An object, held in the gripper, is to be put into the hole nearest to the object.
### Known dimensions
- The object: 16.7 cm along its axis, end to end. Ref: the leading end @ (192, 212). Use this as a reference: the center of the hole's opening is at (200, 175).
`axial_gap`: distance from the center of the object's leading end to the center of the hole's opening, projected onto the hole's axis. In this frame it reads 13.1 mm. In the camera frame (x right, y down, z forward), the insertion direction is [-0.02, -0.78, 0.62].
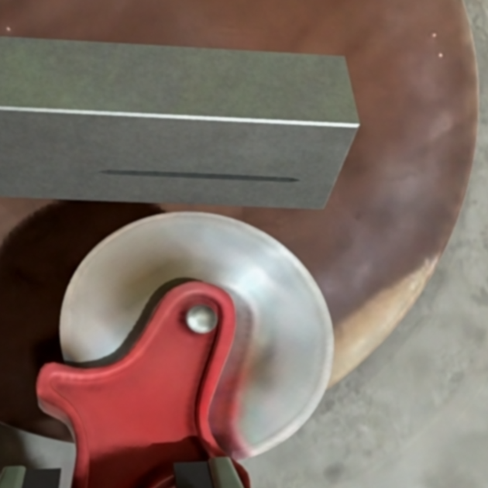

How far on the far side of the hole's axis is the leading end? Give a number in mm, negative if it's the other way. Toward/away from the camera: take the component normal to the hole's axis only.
-0.3
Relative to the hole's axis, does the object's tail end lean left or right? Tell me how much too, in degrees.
0°
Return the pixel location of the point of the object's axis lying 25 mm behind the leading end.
(196, 288)
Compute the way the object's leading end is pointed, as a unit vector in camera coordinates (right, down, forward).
[-0.03, -0.78, 0.63]
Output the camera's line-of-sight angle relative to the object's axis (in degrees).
55
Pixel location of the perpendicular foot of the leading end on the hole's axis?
(202, 212)
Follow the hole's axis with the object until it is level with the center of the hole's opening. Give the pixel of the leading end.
(191, 175)
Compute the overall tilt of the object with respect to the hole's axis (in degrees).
0
